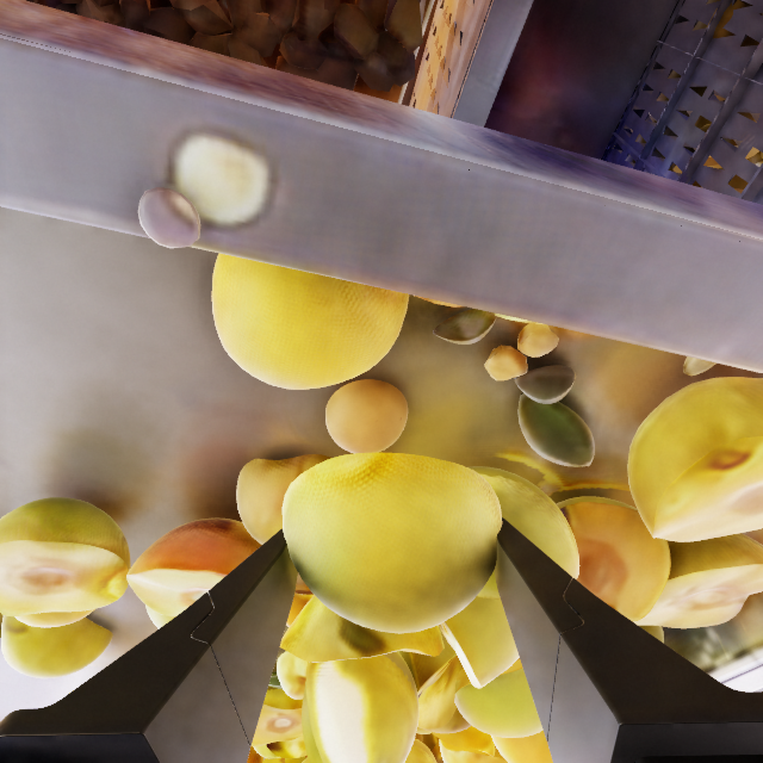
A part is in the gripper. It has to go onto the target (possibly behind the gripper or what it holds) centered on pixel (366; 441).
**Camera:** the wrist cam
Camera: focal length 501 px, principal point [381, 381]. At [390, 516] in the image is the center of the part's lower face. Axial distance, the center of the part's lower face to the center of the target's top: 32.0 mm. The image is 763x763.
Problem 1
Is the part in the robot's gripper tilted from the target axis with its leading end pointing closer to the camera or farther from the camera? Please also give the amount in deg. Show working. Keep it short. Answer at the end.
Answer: Leading end at [390, 516]
30 mm back along its center line: [391, 615]
If it were straight, that would be at [392, 619]
The difference has a component of 4.4 px closer to the camera
At about 1.64 px/mm, that's 4.4 / 1.64 = 2.7 mm
Its back end leans asin(2.7 / 30) = 5° that way, so its leading end points farther from the camera
So: 5° farther
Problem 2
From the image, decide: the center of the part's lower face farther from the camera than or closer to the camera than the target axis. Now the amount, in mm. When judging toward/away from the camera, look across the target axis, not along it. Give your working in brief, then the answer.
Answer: Leading end at [390, 516], target at [366, 441]
Gap along the axis ≈ 32.0 mm
Pushed straight on, it lands at [388, 435]
Its miss has a component of 5.6 px closer to the camera
Scale that way ≈ 1.89 px/mm
Offset = 5.6 / 1.89 = 3.0 mm
So: 3.0 mm closer
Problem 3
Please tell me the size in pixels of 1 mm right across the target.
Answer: 2.9
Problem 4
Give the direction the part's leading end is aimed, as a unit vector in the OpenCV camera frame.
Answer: [0.01, -0.61, 0.79]
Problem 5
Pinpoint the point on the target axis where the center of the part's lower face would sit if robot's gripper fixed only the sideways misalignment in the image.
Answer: [364, 522]
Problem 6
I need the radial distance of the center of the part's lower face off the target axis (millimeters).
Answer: 8.3
